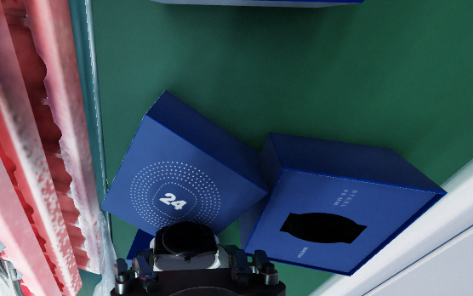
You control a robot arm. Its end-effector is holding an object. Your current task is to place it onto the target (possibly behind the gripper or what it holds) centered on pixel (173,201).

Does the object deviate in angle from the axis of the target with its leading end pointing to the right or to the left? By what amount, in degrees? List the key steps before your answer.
Leading end at (183, 222)
30 mm back along its center line: (185, 245)
If it were straight, that would be at (178, 245)
The difference has a component of 7.1 px to the right
At about 1.07 px/mm, that's 7.1 / 1.07 = 6.6 mm
Its tail end leans asin(6.6 / 30) = 13° that way, so its leading end points to the left
Final answer: Left, 13°
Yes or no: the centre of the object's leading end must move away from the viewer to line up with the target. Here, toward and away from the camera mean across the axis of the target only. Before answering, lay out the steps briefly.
Leading end at (183, 222), target at (173, 201)
Gap along the axis ≈ 7.1 mm
Pushed straight on, it lands at (184, 218)
Its miss has a component of 13.7 px away from the viewer
Scale that way ≈ 0.7 px/mm
Offset = 13.7 / 0.7 = 19.6 mm
Final answer: No
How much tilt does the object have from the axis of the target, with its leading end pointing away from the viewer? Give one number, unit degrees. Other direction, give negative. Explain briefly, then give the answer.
Leading end at (183, 222)
30 mm back along its center line: (185, 245)
If it were straight, that would be at (178, 245)
The difference has a component of 1.1 px toward the viewer
At about 0.67 px/mm, that's 1.1 / 0.67 = 1.6 mm
Its tail end leans asin(1.6 / 30) = 3° that way, so its leading end points away from the viewer
Final answer: 3
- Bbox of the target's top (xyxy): [99, 113, 269, 256]
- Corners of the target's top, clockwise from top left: (144, 113), (269, 193), (191, 256), (99, 208)
